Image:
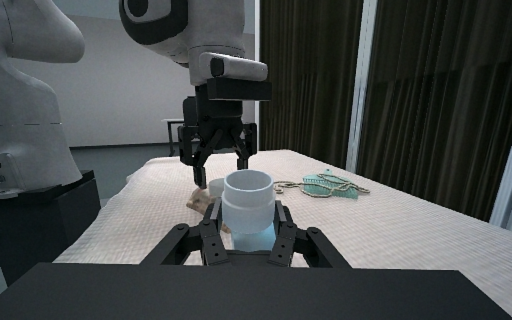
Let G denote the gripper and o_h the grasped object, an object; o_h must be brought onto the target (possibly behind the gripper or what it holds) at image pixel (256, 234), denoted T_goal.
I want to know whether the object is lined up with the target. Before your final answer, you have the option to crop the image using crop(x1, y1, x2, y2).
crop(170, 130, 350, 310)
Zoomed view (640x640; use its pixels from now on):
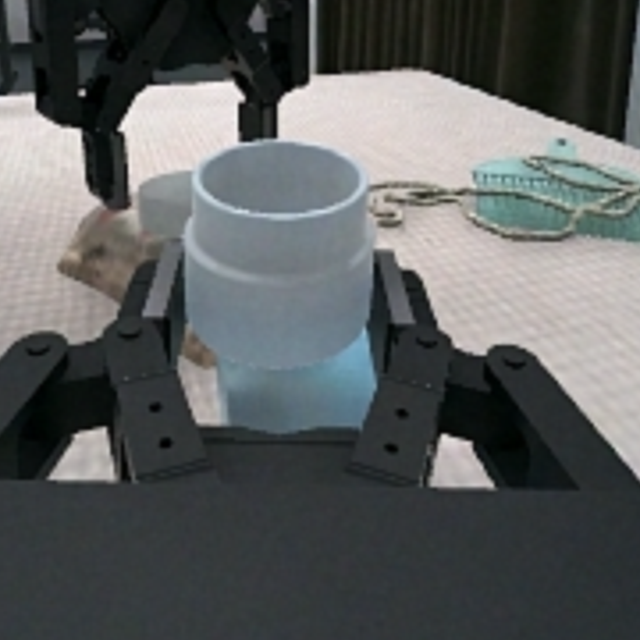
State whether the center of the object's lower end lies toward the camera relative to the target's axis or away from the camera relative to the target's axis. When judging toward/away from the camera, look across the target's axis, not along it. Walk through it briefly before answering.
Leading end at [278, 308], target at [307, 373]
Gap along the axis ≈ 28.4 mm
Pushed straight on, it lands at [279, 399]
Its miss has a component of 25.6 px toward the camera
Scale that way ≈ 2.05 px/mm
Offset = 25.6 / 2.05 = 12.5 mm
Answer: Toward
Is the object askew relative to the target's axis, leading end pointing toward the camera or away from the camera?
Away
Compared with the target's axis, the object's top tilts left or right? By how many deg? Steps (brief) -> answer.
Leading end at [278, 308]
30 mm back along its center line: [280, 212]
If it were straight, that would be at [276, 205]
The difference has a component of 3.6 px right
At about 3.8 px/mm, that's 3.6 / 3.8 = 0.9 mm
Its top leans asin(0.9 / 30) = 2° that way, so its leading end points left
Answer: Right, 2°
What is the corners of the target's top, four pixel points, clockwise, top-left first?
[216, 339], [366, 323], [415, 412], [231, 437]
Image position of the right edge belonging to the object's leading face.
[368, 309]
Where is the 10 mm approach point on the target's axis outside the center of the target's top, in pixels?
[307, 343]
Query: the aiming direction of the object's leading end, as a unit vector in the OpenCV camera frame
[-0.03, 0.93, 0.36]
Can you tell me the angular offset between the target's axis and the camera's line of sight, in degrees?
57°
